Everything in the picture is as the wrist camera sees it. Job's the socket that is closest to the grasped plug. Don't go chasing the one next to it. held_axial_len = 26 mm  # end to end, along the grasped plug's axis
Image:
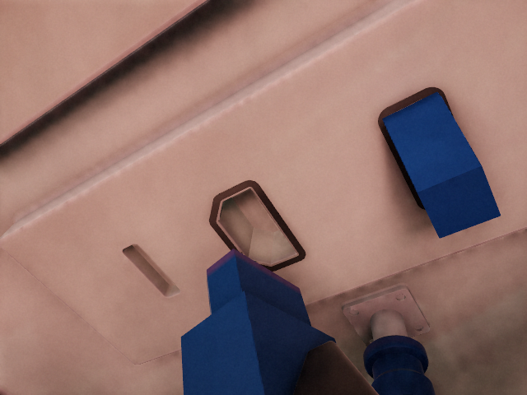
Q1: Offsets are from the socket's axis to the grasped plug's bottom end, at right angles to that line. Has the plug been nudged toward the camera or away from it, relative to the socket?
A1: Toward it
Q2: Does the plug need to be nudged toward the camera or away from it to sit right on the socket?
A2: Away from it
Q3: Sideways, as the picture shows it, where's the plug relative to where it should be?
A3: Too far right
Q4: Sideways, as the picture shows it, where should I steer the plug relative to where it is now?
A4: Further left
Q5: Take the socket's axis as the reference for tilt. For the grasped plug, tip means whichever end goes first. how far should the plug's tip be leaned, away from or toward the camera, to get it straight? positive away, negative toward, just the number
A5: +6°
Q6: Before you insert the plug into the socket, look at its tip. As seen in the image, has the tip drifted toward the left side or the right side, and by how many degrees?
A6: The left side, 17 degrees
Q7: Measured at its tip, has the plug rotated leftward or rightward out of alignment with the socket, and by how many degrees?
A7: Leftward, 17°
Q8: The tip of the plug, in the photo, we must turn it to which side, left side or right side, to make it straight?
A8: right
